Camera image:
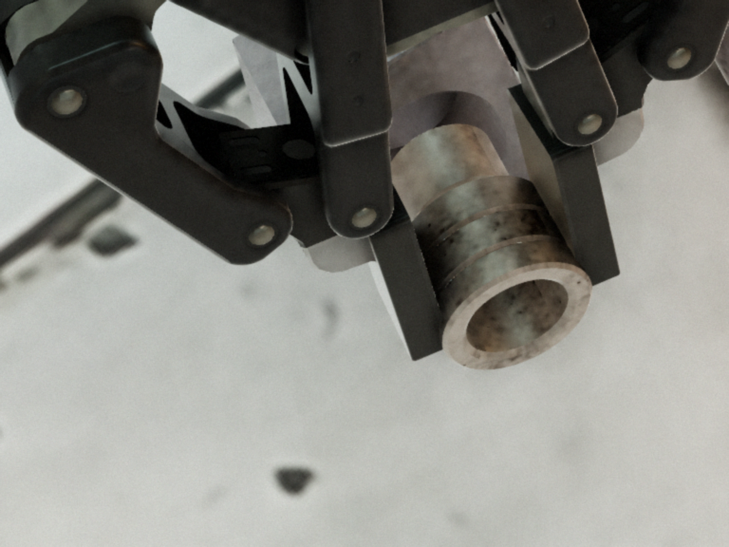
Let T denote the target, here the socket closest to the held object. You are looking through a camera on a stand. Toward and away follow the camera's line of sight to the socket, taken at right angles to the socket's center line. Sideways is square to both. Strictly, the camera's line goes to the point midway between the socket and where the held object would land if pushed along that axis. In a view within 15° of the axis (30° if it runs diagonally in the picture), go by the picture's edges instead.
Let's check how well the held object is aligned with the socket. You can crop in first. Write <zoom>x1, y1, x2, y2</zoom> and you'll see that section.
<zoom>310, 50, 650, 390</zoom>
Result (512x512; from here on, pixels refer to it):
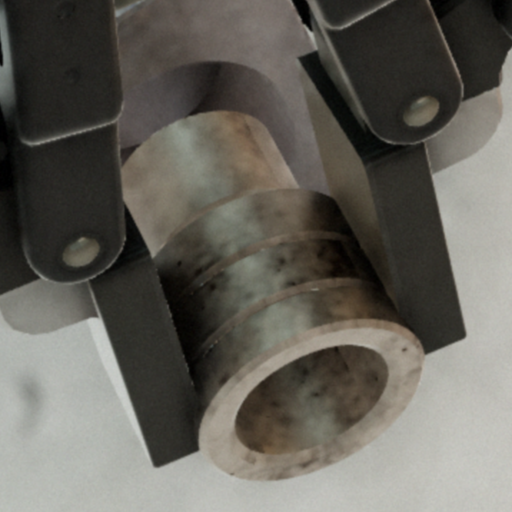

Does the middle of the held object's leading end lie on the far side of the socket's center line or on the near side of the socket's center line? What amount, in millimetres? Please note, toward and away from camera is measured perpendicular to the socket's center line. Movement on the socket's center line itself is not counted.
Near side, 0.5 mm

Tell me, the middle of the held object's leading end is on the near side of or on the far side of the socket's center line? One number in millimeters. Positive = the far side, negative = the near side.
-0.5

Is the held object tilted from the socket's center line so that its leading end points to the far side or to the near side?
Near side

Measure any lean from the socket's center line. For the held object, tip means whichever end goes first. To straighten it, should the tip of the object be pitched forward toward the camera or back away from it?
The tip should be pitched back away from the camera.

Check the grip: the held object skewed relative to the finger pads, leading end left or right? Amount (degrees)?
Left, 0.2 deg

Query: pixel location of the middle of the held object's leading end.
[191, 168]

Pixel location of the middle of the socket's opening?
[186, 160]

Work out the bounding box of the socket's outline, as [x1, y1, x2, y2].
[76, 61, 294, 254]

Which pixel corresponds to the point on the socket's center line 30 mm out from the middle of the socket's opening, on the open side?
[268, 293]

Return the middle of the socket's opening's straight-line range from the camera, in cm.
39.4 cm

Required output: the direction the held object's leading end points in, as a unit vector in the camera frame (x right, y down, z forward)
[-0.34, -0.74, 0.58]

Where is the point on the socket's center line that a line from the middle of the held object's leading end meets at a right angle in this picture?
[192, 170]

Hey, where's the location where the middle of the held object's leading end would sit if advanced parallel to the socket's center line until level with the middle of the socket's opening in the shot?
[184, 158]
